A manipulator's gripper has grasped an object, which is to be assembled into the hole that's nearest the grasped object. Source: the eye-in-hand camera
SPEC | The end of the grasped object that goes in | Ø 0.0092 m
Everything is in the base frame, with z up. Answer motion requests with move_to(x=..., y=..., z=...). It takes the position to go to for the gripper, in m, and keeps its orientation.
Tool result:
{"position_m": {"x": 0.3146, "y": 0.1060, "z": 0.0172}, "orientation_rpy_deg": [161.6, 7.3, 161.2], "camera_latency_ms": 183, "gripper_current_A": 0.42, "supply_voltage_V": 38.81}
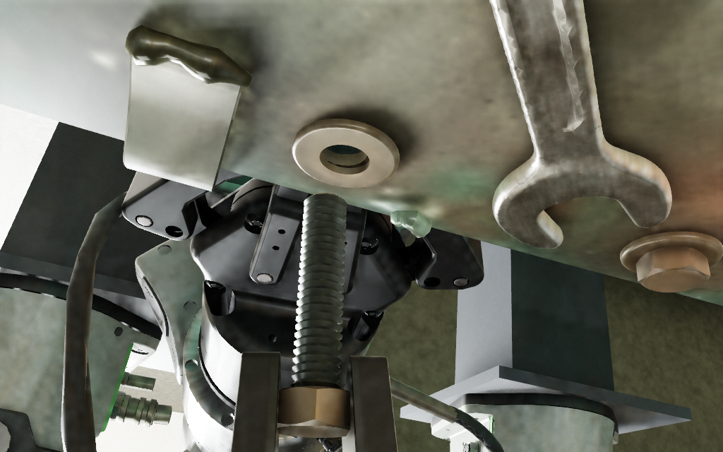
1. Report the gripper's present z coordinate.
0.0172
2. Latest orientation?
[161.6, 7.3, 161.2]
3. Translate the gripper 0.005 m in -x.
move_to(x=0.3096, y=0.1060, z=0.0172)
